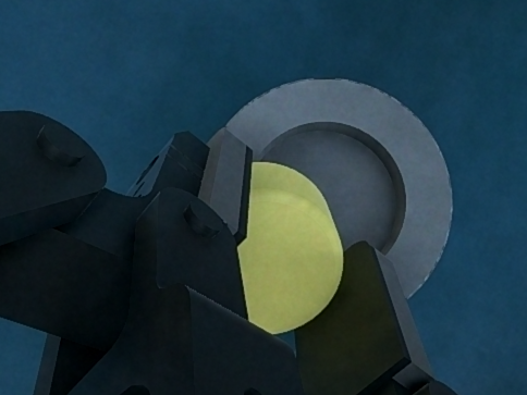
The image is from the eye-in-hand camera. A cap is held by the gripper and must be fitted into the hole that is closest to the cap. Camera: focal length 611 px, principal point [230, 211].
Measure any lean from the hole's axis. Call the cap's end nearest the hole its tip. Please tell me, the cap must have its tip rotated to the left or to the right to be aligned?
To the right.
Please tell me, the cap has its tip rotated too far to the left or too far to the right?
Too far to the left.
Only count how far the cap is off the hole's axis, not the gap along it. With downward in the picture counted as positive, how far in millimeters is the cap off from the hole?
+8 mm
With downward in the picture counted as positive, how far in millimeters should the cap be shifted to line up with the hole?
-8 mm
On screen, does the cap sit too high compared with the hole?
No
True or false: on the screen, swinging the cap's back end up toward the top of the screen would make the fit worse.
False
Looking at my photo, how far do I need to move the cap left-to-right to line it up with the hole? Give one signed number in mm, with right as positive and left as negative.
+15 mm
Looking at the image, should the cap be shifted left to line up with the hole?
No
